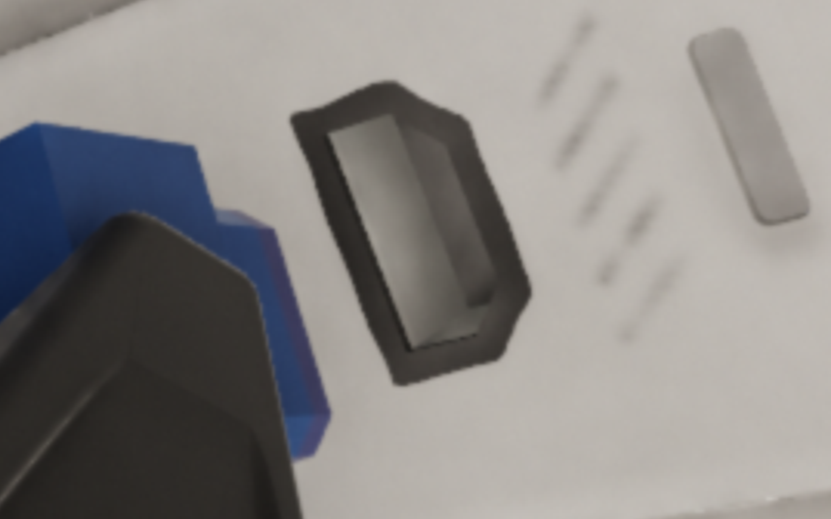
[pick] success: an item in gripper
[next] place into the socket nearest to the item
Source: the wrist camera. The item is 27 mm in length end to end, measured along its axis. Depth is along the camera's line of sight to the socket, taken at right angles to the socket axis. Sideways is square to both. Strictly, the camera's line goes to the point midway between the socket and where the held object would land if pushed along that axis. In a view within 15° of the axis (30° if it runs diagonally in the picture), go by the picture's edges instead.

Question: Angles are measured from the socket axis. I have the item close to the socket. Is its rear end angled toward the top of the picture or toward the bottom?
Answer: Top
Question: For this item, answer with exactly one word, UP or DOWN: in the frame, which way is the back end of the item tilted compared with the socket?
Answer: UP
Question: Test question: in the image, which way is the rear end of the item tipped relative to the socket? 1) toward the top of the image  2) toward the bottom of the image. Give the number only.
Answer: 1
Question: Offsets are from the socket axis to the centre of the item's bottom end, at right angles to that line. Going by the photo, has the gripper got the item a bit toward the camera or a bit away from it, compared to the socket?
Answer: A bit toward the camera, 4.0 mm.
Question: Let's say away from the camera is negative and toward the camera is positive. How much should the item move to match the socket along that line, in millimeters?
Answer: -4.0 mm
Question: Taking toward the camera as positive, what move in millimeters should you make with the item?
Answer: -4.0 mm
